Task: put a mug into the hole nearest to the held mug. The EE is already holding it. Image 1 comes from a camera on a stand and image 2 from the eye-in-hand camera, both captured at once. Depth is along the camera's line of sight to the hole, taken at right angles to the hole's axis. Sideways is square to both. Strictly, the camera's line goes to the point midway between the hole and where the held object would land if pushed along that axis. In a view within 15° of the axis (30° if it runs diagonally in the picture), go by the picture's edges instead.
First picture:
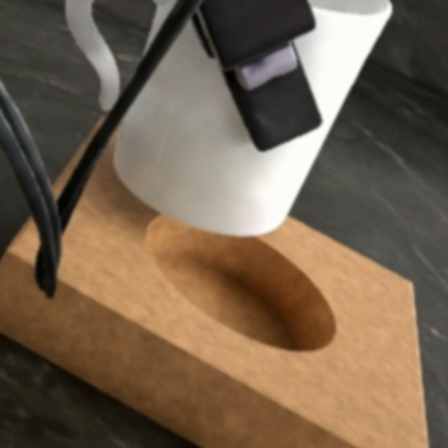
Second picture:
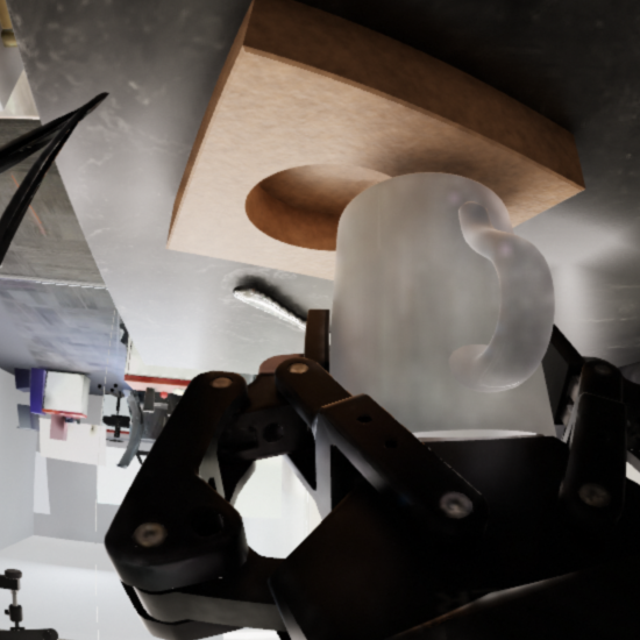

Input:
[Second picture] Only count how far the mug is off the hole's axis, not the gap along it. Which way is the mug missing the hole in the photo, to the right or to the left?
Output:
It's missing it to the right.
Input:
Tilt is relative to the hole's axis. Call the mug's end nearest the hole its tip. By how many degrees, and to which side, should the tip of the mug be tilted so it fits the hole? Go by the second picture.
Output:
2° to the right
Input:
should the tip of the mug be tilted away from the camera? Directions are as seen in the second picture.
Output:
no
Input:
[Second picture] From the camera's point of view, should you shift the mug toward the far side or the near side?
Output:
The far side
